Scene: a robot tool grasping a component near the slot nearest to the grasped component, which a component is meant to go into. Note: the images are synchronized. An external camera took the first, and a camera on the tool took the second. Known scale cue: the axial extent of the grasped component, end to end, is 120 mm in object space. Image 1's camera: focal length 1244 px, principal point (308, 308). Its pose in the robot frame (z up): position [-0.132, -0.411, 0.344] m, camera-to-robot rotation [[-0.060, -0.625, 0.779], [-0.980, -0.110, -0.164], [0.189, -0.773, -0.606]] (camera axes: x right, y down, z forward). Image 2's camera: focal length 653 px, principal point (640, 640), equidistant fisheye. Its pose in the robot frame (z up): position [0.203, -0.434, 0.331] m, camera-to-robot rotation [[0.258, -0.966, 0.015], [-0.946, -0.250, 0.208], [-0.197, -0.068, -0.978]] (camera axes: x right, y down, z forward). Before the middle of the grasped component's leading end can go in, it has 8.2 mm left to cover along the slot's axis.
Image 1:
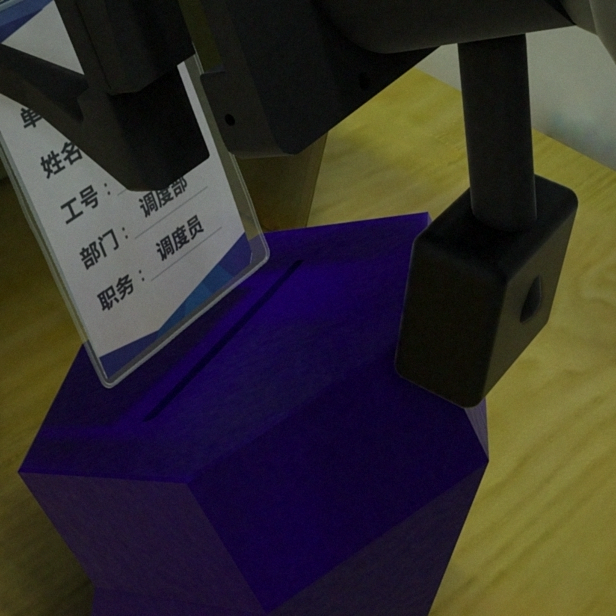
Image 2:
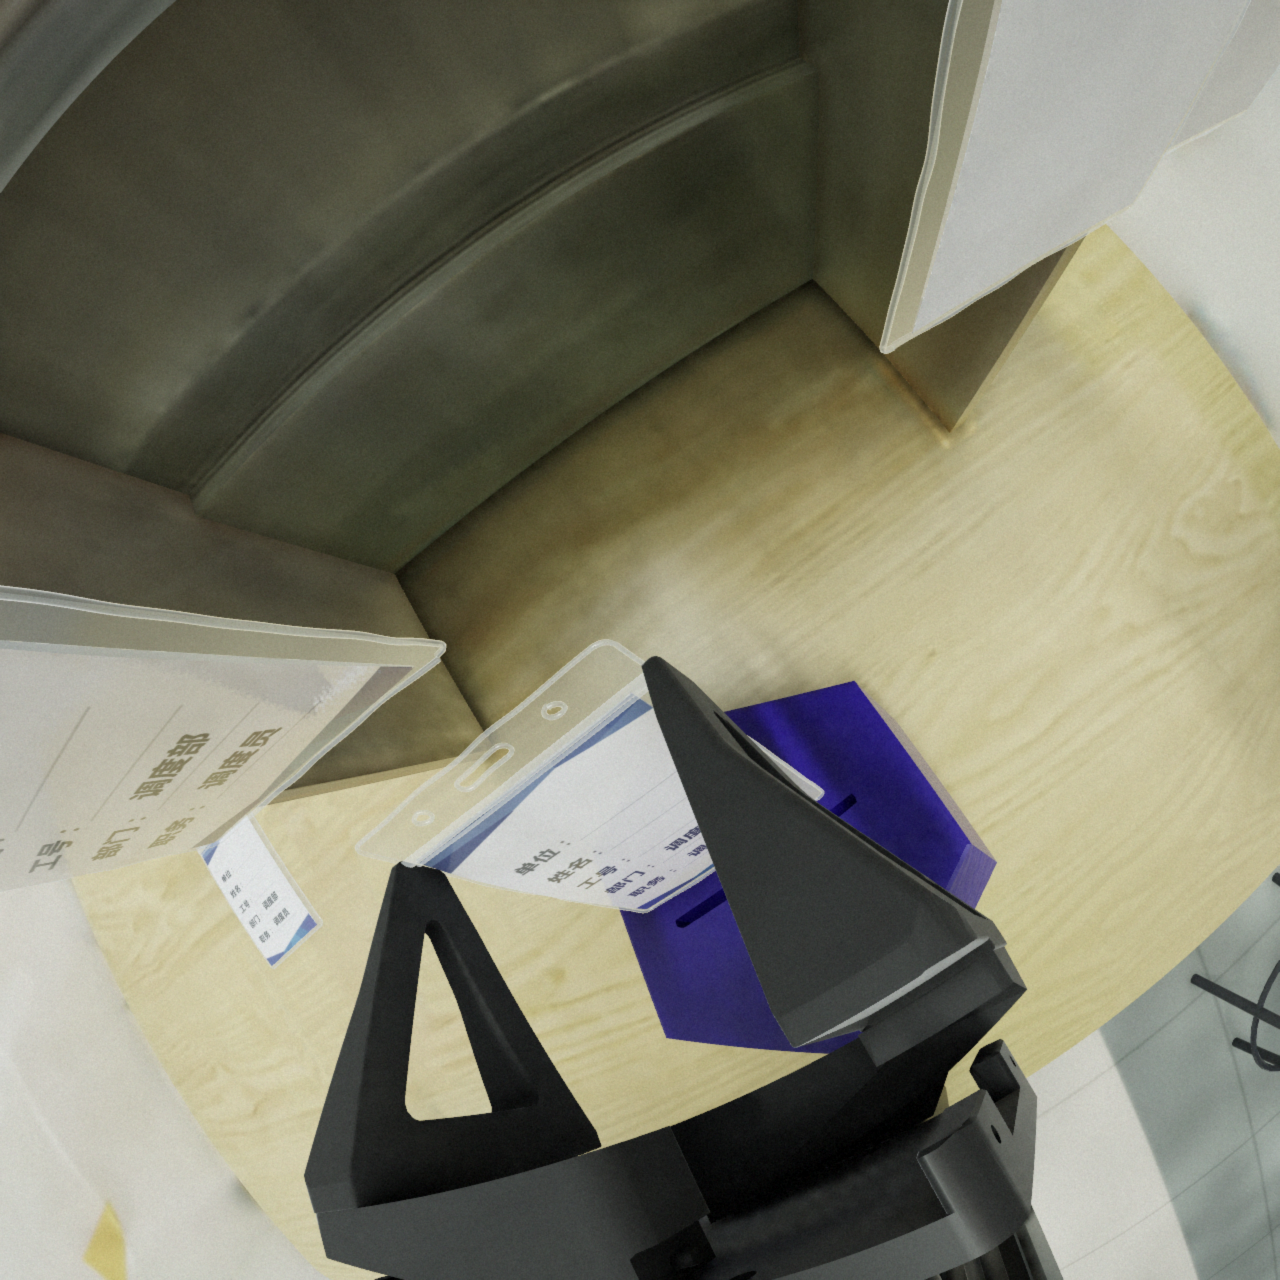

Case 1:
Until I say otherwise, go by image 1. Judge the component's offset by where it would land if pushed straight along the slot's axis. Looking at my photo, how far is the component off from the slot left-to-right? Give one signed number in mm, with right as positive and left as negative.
-6.9 mm

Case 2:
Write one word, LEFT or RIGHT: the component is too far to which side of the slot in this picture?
LEFT

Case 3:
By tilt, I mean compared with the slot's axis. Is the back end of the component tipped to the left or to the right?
right
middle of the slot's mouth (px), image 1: (229, 335)
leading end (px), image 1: (194, 321)
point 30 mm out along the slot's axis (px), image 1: (181, 248)
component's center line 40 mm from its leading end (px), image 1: (144, 196)
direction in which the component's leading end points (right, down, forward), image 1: [0.31, 0.87, 0.39]
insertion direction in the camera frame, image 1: [0.43, 0.81, 0.40]
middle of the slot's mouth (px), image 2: (762, 868)
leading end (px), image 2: (733, 858)
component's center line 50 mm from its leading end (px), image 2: (654, 831)
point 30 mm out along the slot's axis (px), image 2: (712, 853)
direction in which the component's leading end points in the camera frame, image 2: [0.54, 0.42, 0.73]
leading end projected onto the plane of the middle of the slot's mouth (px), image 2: (745, 861)
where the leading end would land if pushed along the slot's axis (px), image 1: (207, 344)

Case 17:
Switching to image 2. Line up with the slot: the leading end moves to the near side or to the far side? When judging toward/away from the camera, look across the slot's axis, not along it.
near side

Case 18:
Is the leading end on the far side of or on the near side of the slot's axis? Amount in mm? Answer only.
far side, 7.1 mm
